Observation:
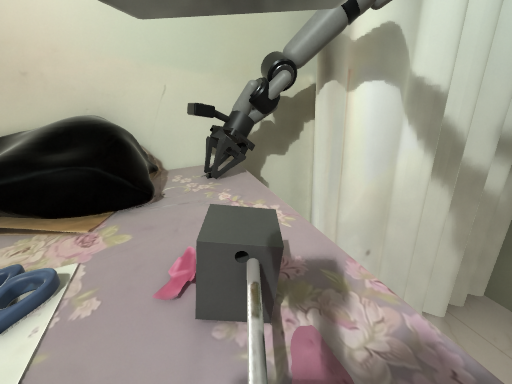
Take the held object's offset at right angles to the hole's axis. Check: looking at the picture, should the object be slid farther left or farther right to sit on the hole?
Farther left
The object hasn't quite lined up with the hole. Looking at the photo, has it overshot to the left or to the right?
It has overshot to the right.
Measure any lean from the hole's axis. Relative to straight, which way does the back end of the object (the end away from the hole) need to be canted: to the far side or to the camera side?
Camera side
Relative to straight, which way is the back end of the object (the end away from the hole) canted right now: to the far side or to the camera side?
Far side
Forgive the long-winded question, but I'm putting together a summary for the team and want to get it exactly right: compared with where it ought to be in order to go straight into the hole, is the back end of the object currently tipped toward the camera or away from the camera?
Away
